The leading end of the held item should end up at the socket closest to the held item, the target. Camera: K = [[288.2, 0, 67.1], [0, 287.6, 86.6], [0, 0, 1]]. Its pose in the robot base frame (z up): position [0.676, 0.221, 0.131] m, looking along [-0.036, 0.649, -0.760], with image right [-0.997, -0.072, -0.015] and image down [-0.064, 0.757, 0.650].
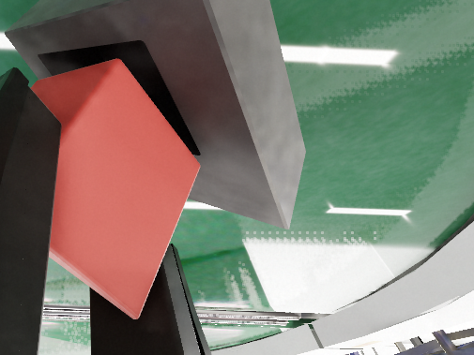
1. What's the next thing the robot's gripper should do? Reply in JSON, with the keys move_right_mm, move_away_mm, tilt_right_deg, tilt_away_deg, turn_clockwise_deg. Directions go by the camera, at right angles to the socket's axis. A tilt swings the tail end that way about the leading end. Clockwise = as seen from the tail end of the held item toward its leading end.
{"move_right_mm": -1.8, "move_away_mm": -1.6, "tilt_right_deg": -1, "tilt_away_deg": 0, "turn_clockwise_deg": 9}

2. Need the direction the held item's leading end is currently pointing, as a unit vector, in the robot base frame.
[-0.52, -0.26, -0.81]

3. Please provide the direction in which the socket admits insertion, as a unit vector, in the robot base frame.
[-0.53, -0.26, -0.81]

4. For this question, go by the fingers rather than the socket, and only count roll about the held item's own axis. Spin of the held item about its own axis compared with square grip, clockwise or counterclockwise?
Counterclockwise

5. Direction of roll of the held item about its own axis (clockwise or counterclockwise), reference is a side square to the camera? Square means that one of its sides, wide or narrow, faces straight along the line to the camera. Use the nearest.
Clockwise

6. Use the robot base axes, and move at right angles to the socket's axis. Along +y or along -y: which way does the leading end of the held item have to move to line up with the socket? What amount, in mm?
-y, 2.0 mm

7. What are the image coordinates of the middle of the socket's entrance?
[113, 101]

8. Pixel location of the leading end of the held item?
[110, 117]

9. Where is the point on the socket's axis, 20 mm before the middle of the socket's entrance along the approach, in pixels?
[72, 160]

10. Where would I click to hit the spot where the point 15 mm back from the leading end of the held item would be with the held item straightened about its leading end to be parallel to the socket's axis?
[80, 162]

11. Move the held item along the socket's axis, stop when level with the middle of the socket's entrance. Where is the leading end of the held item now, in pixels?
[117, 107]
